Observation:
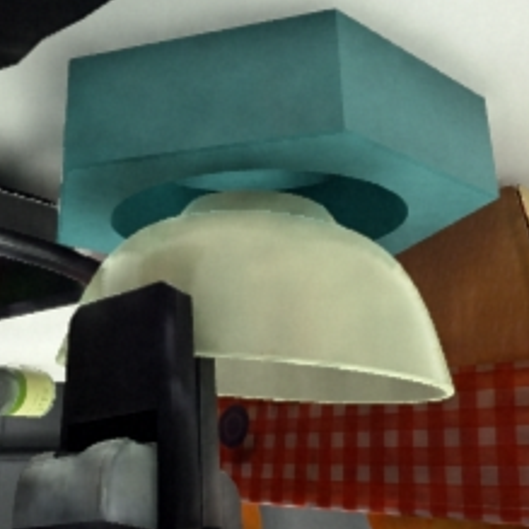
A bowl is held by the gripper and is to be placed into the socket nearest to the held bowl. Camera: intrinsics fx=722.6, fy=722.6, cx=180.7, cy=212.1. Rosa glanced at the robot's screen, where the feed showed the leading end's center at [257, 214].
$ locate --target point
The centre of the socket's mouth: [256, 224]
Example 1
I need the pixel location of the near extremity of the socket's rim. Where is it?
[254, 170]

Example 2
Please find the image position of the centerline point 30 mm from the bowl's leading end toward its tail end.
[250, 346]

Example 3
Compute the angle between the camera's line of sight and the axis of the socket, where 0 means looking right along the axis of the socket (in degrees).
73°

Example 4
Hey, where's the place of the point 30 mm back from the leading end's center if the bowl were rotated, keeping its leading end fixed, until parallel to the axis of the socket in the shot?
[262, 347]

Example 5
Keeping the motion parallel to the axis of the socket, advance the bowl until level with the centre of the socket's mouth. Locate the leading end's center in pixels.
[257, 196]

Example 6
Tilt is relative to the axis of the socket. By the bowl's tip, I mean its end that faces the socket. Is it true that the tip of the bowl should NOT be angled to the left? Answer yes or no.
no

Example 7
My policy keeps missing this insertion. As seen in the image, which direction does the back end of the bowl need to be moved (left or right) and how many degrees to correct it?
Right, 5 degrees

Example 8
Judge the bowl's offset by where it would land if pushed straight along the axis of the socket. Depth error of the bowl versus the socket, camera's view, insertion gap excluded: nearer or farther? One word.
nearer

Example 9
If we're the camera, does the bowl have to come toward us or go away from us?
away from us
